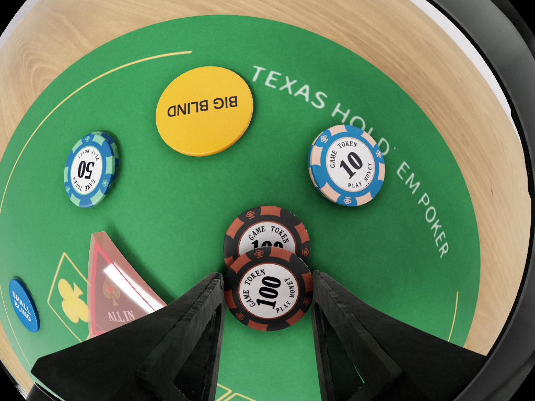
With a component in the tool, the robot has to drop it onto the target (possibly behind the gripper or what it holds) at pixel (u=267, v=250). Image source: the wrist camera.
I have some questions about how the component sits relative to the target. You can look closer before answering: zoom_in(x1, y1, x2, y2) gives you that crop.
zoom_in(130, 181, 350, 401)
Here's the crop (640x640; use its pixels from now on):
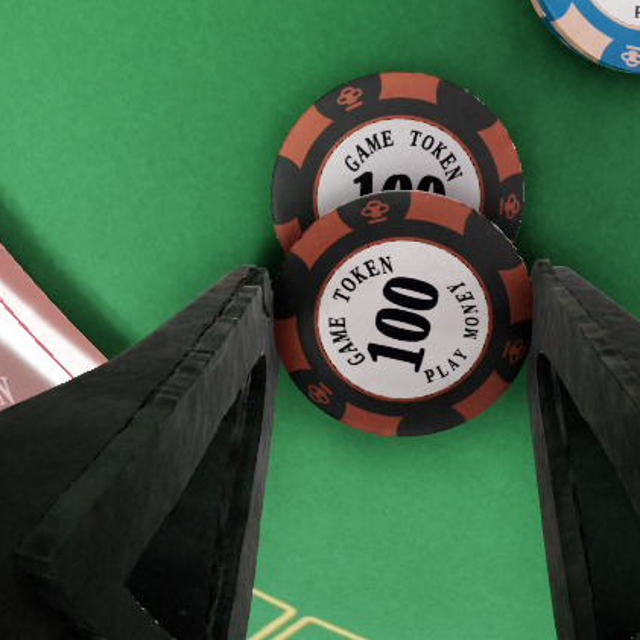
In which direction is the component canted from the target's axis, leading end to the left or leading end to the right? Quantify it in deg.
3° right
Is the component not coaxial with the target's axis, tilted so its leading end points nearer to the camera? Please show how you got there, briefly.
Leading end at [403, 316]
10 mm back along its center line: [403, 337]
If it were straight, that would be at [409, 343]
The difference has a component of 6.6 px nearer to the camera
At about 6.41 px/mm, that's 6.6 / 6.41 = 1.0 mm
Its rear end leans asin(1.0 / 10) = 6° that way, so its leading end points further from the camera
Answer: no
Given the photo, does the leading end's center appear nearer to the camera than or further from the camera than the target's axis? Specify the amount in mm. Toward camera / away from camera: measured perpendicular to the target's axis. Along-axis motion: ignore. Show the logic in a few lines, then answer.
Leading end at [403, 316], target at [399, 201]
Gap along the axis ≈ 3.8 mm
Pushed straight on, it lands at [401, 307]
Its miss has a component of 103.6 px further from the camera
Scale that way ≈ 6.06 px/mm
Offset = 103.6 / 6.06 = 17.1 mm
Answer: 17.1 mm further
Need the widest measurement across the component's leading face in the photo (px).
258
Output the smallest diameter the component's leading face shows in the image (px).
239
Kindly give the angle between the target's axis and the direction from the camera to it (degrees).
13
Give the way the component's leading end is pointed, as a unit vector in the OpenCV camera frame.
[0.00, 0.11, 0.99]
